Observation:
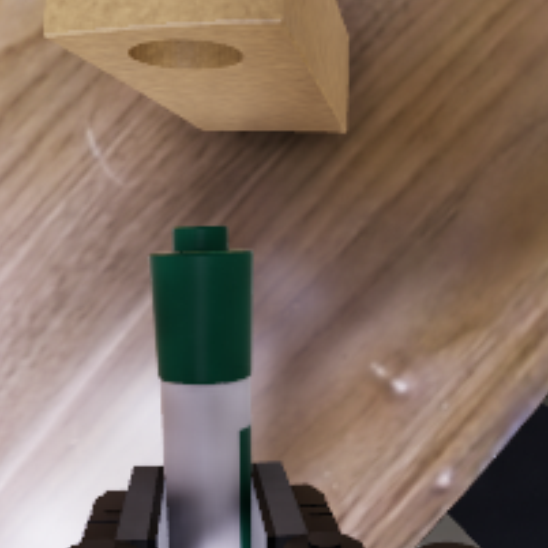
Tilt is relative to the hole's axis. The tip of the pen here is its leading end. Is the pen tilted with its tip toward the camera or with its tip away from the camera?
It's tilted 2.9° with its tip toward the camera.
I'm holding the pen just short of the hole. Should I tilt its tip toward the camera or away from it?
Away from the camera.
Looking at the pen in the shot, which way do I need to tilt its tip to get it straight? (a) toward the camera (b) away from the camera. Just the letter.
b
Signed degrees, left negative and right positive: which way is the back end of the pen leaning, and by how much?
+4.2°
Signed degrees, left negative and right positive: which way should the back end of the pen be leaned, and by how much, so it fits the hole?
-4.2°
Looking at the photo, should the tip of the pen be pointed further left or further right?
It should be pointed further right.
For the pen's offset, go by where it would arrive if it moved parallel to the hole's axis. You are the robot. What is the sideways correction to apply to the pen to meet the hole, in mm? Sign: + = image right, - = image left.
-3.7 mm
